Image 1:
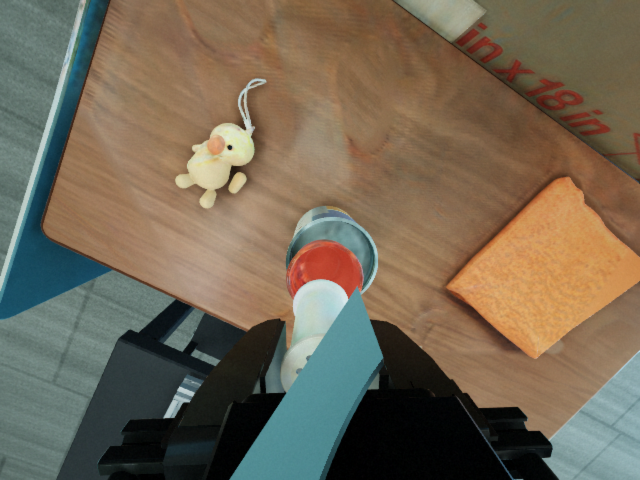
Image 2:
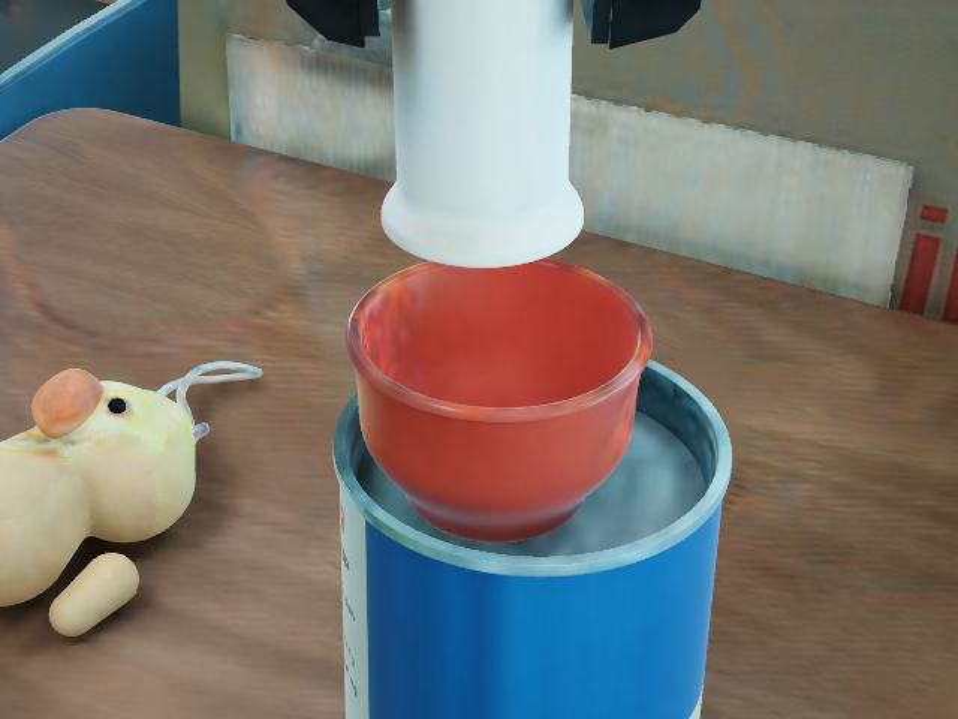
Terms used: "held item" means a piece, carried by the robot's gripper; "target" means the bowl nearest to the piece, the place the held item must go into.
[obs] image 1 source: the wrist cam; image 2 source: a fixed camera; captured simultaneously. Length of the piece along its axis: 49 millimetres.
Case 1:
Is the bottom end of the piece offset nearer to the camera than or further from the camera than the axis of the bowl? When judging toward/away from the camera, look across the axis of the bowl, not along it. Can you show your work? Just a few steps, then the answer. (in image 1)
Image 1: leading end at (321, 305), bowl at (325, 280)
Image 2: leading end at (482, 219), bowl at (498, 327)
Let g be the gap along the axis, d the offset away from image 1's camera, and s the offset to the right in image 1
s ≈ -3.5 mm
In image 1 it looks 12.6 mm out along the axis: 0.39 g + 0.92 d + 0.03 s = 12.6
In image 2 it looks 15.7 mm out along the axis: 0.85 g - 0.52 d + 0.09 s = 15.7
Solving: g = 21.7 mm, d = 4.6 mm
Final answer: further
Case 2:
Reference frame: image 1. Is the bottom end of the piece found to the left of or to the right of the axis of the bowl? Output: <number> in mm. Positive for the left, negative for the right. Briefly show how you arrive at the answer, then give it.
Leading end at (321, 305), bowl at (325, 280)
Gap along the axis ≈ 21.6 mm
Pushed straight in, it lands at (319, 287)
Its miss has a component of 5.9 px to the left
Scale that way ≈ 1.65 px/mm
Offset = 5.9 / 1.65 = 3.6 mm
Final answer: 3.6
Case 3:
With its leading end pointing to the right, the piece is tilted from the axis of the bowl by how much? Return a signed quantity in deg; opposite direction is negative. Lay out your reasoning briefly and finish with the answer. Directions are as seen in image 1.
Leading end at (321, 305)
20 mm back along its center line: (321, 326)
If it were straight, that would be at (322, 327)
The difference has a component of 0.8 px to the left
At about 2.23 px/mm, that's 0.8 / 2.23 = 0.4 mm
Its rear end leans asin(0.4 / 20) = 1° that way, so its leading end points to the right
Final answer: 1
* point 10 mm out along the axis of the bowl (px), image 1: (325, 287)
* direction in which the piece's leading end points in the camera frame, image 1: [-0.01, -0.23, 0.97]
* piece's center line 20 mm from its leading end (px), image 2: (482, 92)
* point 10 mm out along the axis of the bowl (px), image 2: (500, 271)
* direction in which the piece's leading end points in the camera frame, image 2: [0.00, 0.85, 0.53]
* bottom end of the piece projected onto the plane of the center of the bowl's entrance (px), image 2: (479, 344)
